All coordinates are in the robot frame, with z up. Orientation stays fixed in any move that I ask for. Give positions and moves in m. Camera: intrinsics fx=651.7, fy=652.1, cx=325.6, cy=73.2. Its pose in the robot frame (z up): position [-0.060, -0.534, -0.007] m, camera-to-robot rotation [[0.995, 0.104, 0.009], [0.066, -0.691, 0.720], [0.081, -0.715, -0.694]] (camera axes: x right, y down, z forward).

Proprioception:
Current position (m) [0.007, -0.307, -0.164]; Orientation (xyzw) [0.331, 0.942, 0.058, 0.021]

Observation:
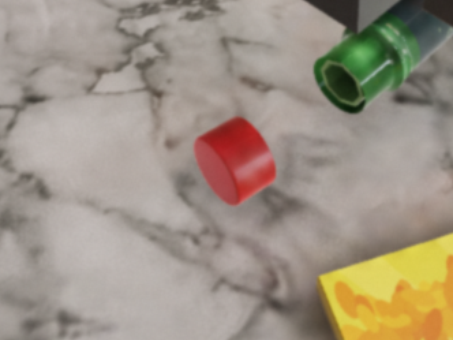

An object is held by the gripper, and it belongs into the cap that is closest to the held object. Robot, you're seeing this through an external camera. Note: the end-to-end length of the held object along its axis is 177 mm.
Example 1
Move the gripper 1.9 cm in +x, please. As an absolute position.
[0.026, -0.307, -0.164]
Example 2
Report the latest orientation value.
[0.331, 0.942, 0.058, 0.021]
